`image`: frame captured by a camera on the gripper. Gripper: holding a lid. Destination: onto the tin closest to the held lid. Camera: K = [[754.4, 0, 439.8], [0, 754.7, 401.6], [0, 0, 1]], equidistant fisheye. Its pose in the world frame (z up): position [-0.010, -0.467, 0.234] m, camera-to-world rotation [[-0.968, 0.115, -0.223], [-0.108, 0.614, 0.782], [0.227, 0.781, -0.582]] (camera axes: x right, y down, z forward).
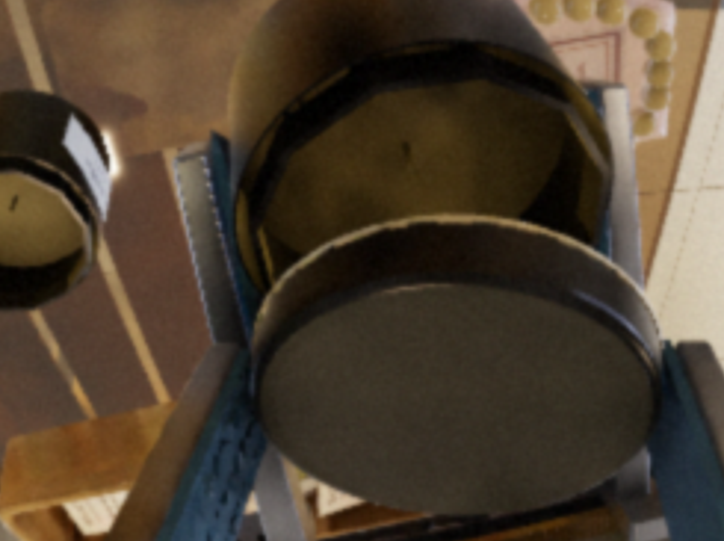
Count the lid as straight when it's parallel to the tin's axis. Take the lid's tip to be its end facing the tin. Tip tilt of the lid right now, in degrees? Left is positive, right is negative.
-15°
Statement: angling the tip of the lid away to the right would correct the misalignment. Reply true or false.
false
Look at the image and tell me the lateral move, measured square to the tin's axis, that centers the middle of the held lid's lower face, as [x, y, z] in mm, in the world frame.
[2.1, -17.2, 0.0]
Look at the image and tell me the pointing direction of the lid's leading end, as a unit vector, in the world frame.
[-0.25, -0.05, -0.97]
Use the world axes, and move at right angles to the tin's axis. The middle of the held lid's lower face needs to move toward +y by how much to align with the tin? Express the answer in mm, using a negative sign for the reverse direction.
-17
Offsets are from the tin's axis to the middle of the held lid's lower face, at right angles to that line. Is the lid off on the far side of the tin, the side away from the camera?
Yes
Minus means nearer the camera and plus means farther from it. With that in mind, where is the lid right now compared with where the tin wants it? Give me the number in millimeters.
+17 mm
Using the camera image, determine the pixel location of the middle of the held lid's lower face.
(457, 371)
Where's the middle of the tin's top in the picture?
(436, 236)
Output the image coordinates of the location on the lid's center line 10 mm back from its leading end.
(456, 421)
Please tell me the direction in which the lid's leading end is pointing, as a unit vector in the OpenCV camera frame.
[0.03, -0.81, 0.58]
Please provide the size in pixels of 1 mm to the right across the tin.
6.3
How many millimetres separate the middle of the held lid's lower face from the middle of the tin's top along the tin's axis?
14 mm
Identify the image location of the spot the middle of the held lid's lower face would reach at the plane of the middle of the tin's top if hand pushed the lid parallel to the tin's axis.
(438, 311)
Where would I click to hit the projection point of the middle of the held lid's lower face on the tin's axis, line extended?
(458, 297)
